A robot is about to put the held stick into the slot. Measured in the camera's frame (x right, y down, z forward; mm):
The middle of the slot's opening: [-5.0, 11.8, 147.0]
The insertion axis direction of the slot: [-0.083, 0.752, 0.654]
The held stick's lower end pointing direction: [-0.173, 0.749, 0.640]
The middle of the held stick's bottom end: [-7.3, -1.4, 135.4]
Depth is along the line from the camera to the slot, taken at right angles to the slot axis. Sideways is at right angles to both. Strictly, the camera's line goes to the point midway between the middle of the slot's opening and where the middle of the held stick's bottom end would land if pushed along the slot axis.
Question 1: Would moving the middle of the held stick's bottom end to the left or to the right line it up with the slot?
Right
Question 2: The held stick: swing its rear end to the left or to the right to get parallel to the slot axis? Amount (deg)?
5 degrees left
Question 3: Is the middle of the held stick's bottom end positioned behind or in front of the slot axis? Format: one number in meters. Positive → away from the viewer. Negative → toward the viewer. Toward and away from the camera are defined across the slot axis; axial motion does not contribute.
-0.0001
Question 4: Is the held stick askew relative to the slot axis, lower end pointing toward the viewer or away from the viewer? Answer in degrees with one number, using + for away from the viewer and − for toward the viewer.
-1
